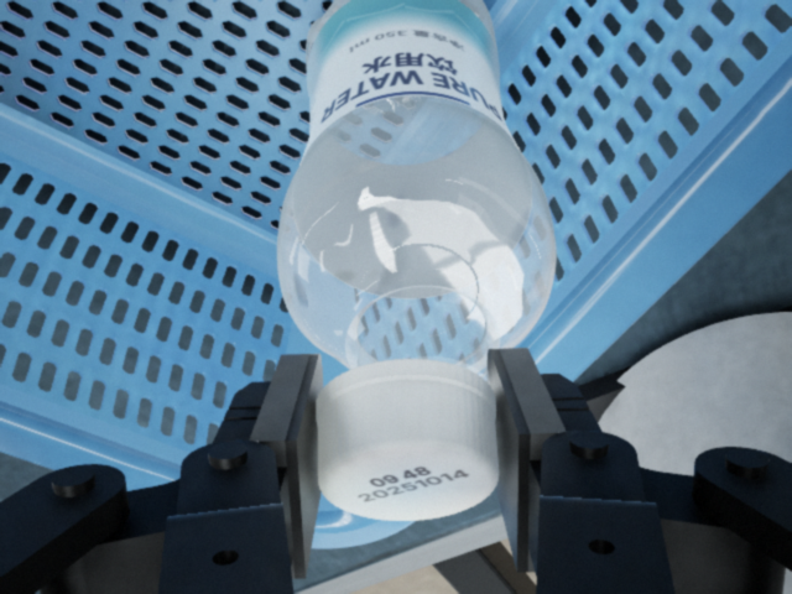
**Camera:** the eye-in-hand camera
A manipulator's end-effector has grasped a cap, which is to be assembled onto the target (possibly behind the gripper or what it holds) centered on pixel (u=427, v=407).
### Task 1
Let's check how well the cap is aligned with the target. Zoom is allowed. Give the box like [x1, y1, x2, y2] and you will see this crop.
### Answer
[260, 190, 580, 510]
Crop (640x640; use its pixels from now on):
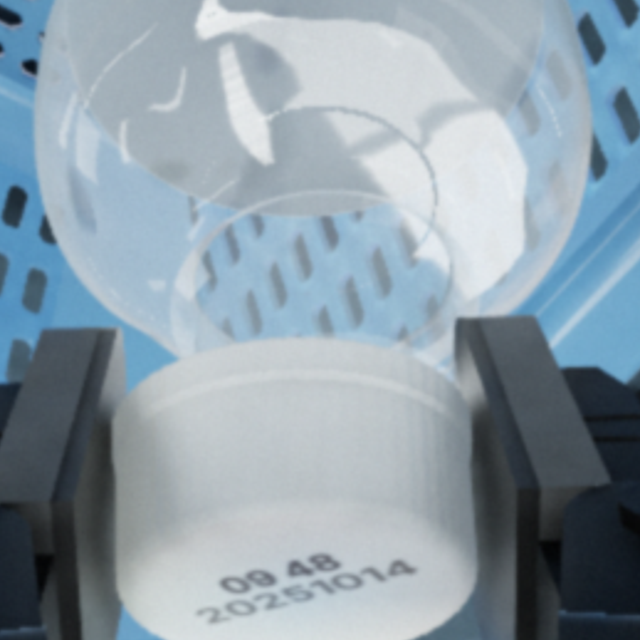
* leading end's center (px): (291, 431)
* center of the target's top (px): (333, 434)
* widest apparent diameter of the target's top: 277 px
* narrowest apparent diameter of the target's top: 194 px
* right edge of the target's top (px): (474, 425)
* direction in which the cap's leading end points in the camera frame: [-0.03, -0.81, 0.59]
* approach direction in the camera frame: [-0.03, -0.63, 0.78]
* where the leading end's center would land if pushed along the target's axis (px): (288, 384)
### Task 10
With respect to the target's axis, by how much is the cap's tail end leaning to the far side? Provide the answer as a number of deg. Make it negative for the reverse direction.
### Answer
15
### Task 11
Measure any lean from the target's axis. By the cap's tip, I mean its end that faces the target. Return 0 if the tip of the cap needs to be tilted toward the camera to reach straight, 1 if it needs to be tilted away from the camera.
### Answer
1
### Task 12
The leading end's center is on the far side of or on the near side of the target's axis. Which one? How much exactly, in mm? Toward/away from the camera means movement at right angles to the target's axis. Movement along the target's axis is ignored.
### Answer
near side, 7 mm
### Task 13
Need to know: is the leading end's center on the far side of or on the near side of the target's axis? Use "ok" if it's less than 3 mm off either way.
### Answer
near side
